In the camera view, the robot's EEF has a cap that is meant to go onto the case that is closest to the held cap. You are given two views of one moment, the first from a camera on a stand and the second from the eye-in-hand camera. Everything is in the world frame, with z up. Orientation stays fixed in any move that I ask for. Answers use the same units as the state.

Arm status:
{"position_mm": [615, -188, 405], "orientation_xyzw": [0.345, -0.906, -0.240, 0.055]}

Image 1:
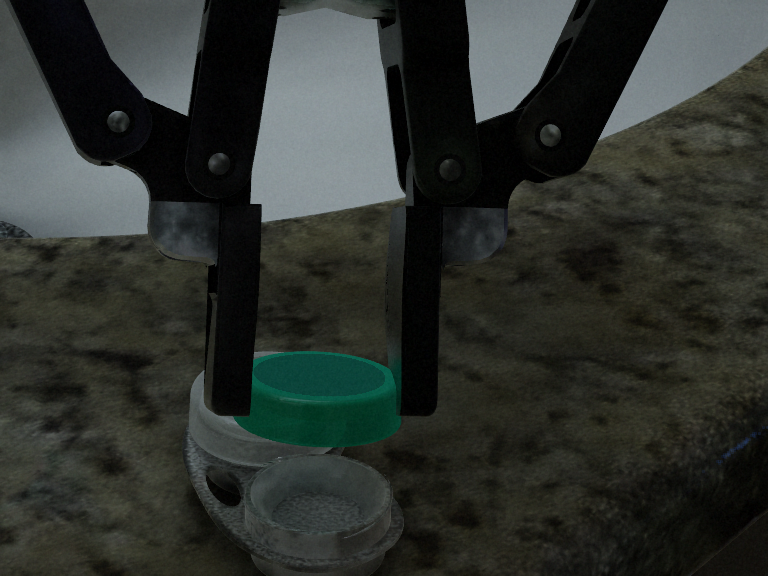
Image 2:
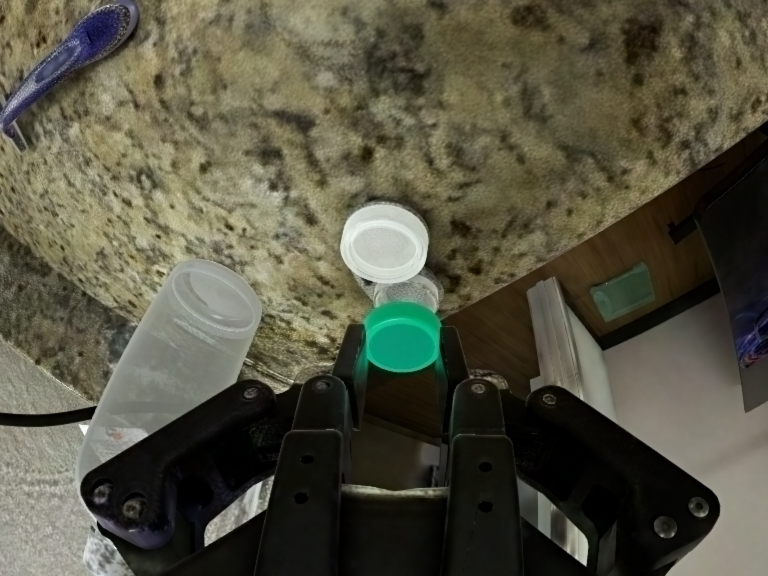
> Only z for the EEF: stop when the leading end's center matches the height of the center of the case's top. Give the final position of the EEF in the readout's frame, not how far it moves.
[615, -188, 390]
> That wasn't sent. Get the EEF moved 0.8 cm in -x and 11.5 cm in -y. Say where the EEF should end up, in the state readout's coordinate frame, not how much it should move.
[607, -303, 405]
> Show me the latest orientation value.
[0.345, -0.906, -0.240, 0.055]
